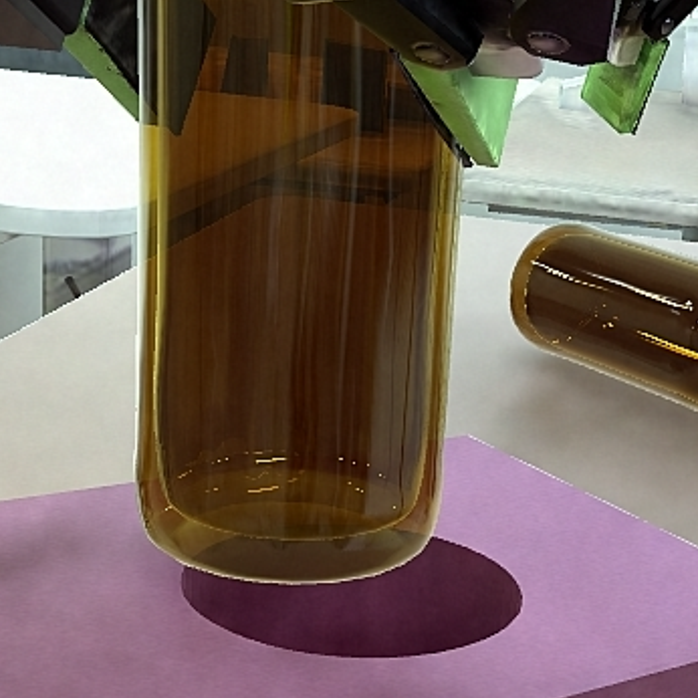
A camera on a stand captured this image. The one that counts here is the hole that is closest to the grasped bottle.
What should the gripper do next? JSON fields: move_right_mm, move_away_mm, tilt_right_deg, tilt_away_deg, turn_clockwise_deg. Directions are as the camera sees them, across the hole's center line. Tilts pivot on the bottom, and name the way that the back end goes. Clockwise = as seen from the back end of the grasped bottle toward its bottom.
{"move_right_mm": 11.7, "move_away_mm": -11.8, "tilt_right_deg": 1, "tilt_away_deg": -1, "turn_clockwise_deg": 0}
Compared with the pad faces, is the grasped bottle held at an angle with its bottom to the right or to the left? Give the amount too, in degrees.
0 degrees
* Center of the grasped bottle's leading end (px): [288, 538]
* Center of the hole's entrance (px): [353, 584]
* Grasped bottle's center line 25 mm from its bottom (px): [293, 402]
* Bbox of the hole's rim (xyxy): [180, 524, 521, 657]
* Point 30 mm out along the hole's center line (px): [364, 417]
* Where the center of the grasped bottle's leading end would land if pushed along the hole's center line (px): [287, 555]
